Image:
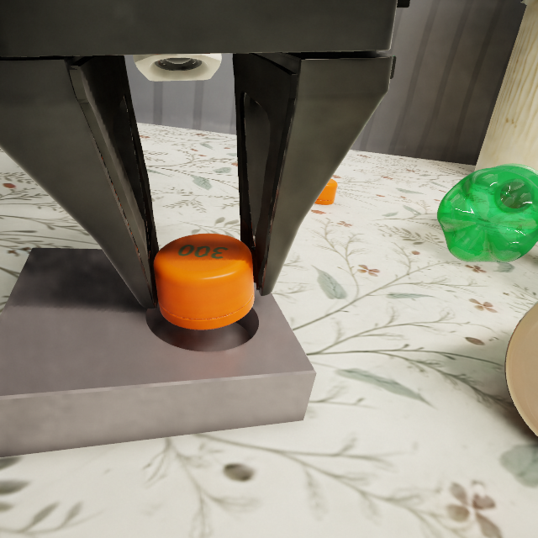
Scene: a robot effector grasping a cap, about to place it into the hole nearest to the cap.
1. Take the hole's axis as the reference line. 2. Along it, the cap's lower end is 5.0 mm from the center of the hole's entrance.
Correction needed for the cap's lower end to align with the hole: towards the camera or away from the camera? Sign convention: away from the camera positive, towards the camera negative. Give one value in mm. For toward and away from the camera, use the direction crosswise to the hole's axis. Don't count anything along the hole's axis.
-1.9
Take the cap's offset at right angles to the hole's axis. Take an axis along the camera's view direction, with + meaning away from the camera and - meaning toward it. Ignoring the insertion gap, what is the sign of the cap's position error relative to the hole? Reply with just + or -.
+
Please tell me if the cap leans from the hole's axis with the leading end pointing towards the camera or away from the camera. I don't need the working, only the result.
away
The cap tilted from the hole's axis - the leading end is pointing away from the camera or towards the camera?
away
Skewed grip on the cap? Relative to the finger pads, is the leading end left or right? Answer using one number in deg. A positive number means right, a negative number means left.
0
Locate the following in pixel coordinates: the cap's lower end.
[207, 300]
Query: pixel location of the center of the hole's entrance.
[203, 315]
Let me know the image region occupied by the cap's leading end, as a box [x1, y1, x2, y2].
[159, 275, 254, 330]
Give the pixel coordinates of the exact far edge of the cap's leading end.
[209, 275]
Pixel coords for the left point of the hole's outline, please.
[146, 310]
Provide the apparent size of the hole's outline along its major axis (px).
113 px
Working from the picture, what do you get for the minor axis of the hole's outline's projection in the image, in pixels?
64 px
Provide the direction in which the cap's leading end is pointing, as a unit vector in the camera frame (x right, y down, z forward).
[0.00, 0.85, 0.52]
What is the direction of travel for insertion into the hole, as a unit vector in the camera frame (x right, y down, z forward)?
[-0.16, 0.88, 0.44]
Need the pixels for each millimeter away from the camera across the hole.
1.7
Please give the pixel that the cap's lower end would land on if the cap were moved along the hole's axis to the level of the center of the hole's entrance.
[206, 312]
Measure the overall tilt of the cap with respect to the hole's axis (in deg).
10 degrees
